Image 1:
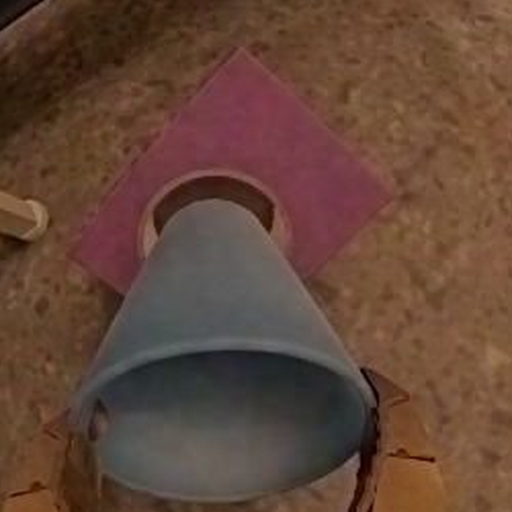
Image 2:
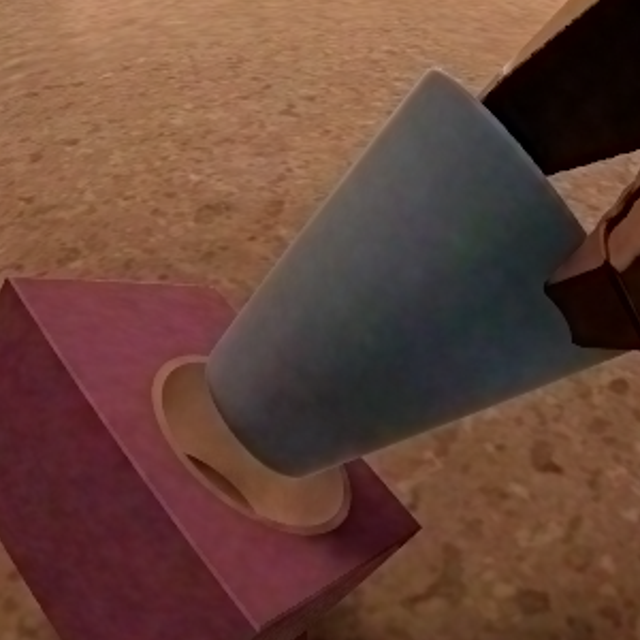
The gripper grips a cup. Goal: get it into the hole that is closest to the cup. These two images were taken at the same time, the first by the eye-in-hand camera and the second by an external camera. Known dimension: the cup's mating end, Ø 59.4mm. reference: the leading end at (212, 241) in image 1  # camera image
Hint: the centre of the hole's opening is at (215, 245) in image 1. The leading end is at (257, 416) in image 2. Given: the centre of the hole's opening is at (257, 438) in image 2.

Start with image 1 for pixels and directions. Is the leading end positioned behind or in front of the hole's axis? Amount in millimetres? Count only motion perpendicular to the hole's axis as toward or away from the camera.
In front, 4.6 mm
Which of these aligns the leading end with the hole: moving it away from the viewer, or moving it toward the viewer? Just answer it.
Away
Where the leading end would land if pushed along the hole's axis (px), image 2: (243, 432)
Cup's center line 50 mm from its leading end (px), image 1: (217, 330)
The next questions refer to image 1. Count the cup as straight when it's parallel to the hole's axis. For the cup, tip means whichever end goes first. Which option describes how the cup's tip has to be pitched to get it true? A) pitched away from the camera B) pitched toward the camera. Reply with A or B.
A
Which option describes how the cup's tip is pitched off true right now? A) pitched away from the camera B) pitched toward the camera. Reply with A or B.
B
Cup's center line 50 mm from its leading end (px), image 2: (403, 304)
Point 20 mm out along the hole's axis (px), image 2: (298, 388)
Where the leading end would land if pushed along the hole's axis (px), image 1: (212, 235)
